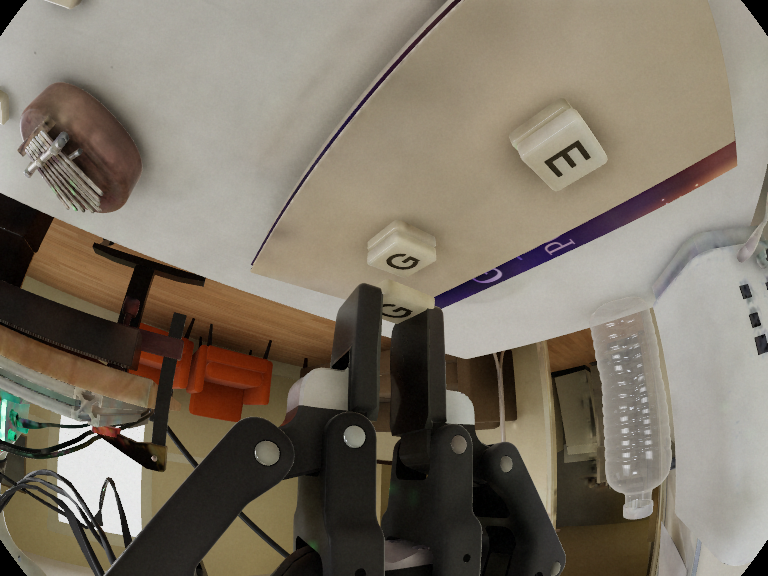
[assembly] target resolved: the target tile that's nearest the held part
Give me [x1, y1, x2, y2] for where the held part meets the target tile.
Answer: [330, 170, 490, 330]
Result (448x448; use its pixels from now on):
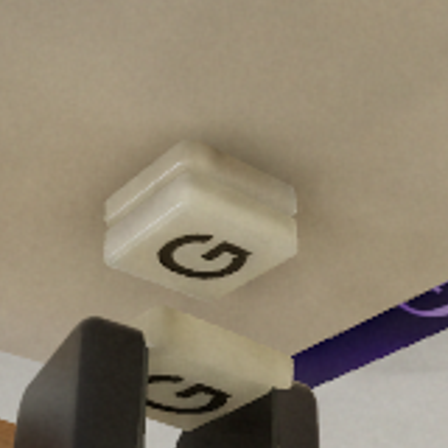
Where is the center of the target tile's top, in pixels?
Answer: [200, 259]
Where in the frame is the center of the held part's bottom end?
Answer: [182, 356]
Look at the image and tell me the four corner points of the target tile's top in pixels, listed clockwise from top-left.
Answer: [98, 265], [187, 201], [304, 253], [210, 307]
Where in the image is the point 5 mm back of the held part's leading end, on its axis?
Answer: [178, 396]
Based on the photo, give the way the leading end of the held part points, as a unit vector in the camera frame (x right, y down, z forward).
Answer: [0.11, -0.89, 0.43]
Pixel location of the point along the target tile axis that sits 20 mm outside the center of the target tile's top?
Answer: [201, 401]
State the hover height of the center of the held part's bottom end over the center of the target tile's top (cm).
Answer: 1.70 cm
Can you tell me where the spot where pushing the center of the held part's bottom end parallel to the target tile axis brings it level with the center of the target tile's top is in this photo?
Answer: [183, 232]
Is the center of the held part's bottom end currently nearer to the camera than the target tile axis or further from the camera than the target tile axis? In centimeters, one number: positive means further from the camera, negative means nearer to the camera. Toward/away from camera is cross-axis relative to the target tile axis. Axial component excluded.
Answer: -0.66
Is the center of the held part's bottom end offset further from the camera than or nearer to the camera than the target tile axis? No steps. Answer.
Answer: nearer
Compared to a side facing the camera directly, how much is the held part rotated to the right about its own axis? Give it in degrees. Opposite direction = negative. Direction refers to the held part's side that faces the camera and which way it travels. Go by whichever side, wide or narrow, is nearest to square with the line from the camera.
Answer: 33
